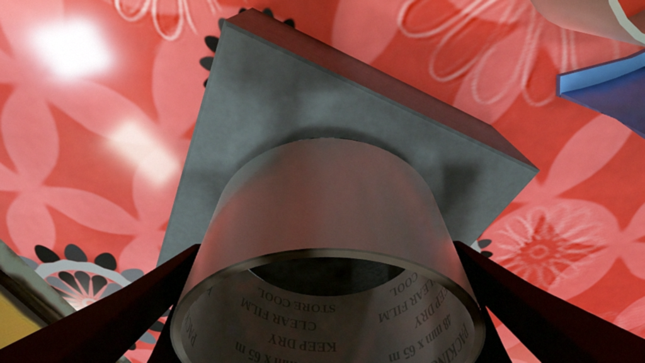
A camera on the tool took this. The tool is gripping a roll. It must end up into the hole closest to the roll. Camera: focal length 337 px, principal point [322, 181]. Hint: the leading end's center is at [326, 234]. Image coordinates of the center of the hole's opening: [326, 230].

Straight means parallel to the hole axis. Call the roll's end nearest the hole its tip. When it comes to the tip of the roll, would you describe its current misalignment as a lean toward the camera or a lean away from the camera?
Toward

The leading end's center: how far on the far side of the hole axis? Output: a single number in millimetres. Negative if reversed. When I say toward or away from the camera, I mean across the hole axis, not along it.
-7.0

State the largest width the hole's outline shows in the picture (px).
204

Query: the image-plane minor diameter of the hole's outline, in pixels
160

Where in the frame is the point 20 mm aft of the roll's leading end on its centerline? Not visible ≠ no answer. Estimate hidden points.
[326, 277]

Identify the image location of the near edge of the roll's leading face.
[326, 138]

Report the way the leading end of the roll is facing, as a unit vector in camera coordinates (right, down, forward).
[0.01, -0.59, 0.81]

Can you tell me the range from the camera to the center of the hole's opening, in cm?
14.2 cm

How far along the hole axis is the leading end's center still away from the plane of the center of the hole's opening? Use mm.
10.9 mm

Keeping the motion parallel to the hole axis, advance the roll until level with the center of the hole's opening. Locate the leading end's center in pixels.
[326, 216]

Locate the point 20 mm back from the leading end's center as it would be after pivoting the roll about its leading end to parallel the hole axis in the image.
[326, 274]
